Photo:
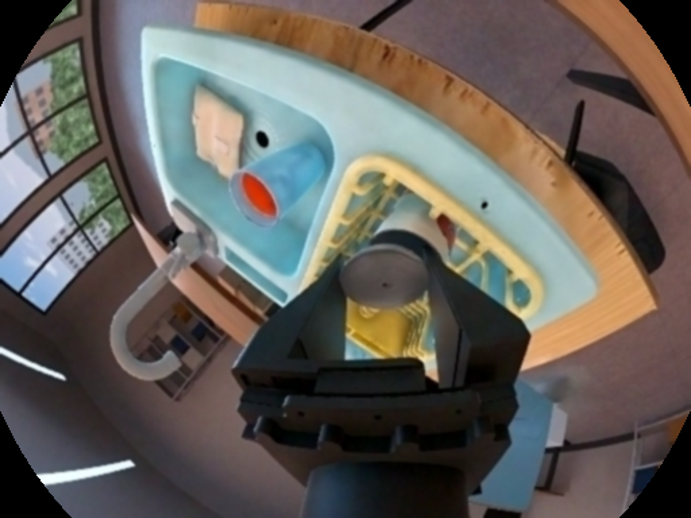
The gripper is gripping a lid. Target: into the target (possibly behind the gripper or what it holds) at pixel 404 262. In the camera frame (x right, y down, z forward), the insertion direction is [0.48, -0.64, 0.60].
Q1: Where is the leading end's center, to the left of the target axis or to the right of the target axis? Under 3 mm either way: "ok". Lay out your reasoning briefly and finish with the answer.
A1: Leading end at (384, 273), target at (404, 262)
Gap along the axis ≈ 11.7 mm
Pushed straight in, it lands at (392, 259)
Its miss has a component of 12.1 px to the left
Scale that way ≈ 1.82 px/mm
Offset = 12.1 / 1.82 = 6.6 mm
=> Left
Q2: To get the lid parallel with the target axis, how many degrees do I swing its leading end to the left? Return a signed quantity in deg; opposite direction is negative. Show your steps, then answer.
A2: Leading end at (384, 273)
10 mm back along its center line: (384, 288)
If it were straight, that would be at (376, 286)
The difference has a component of 7.7 px to the right
At about 2.0 px/mm, that's 7.7 / 2.0 = 3.8 mm
Its rear end leans asin(3.8 / 10) = 22° that way, so its leading end points to the left
=> -22
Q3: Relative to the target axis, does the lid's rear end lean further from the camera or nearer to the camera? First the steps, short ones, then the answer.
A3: Leading end at (384, 273)
10 mm back along its center line: (384, 288)
If it were straight, that would be at (376, 286)
The difference has a component of 1.5 px nearer to the camera
At about 1.17 px/mm, that's 1.5 / 1.17 = 1.3 mm
Its rear end leans asin(1.3 / 10) = 7° that way, so its leading end points further from the camera
=> Nearer
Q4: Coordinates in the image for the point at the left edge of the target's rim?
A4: (370, 243)
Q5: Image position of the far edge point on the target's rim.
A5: (392, 282)
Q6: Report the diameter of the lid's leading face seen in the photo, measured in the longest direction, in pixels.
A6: 79
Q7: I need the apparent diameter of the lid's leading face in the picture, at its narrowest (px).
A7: 54
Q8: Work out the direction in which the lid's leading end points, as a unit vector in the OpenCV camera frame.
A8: [0.09, -0.69, 0.72]
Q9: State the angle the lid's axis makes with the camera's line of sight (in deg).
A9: 47
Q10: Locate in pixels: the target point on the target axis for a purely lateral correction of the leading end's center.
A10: (397, 276)
